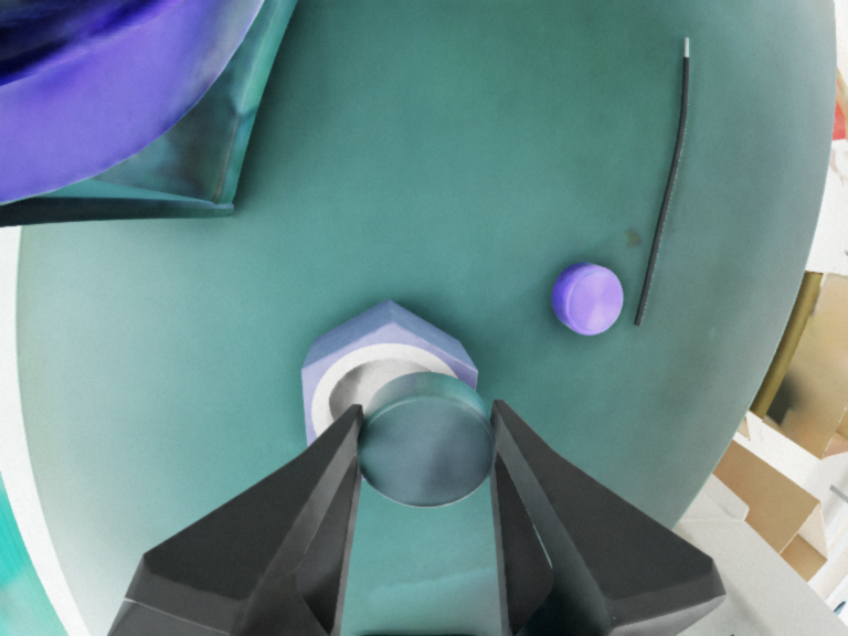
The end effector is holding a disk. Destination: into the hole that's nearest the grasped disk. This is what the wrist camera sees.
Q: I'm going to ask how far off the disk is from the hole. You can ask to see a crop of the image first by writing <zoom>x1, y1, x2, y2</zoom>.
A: <zoom>240, 250, 610, 620</zoom>
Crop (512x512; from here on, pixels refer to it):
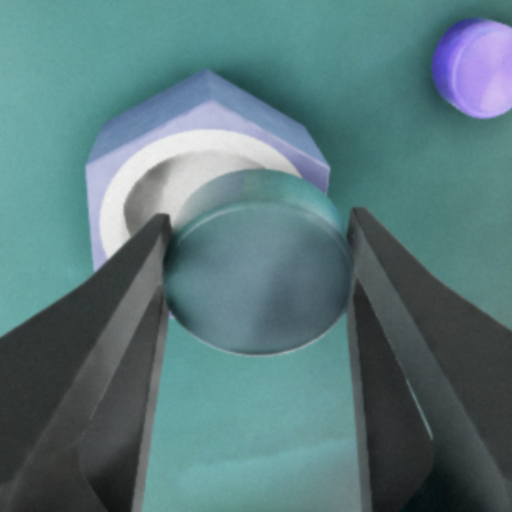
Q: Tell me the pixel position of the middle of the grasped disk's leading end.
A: (257, 247)
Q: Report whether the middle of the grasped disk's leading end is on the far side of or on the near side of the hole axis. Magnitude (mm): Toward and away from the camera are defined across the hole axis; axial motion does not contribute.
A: far side, 3 mm
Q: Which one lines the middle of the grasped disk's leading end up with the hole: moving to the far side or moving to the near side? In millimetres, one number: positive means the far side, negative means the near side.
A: -3
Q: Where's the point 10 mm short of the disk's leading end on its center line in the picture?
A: (258, 273)
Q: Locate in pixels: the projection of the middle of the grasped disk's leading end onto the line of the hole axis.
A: (209, 243)
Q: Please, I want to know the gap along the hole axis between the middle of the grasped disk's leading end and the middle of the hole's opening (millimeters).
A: 6 mm
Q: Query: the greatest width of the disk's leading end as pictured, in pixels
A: 175 px
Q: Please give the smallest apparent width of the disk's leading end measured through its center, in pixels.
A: 146 px
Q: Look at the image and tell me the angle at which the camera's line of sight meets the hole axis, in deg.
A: 30°
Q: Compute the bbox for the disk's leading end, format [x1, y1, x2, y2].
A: [170, 167, 345, 314]
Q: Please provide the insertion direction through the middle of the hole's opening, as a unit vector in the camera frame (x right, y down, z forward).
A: [-0.12, -0.28, 0.95]
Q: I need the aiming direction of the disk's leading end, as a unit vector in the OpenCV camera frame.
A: [0.00, -0.28, 0.96]
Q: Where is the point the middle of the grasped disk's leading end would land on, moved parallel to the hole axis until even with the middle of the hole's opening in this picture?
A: (254, 234)
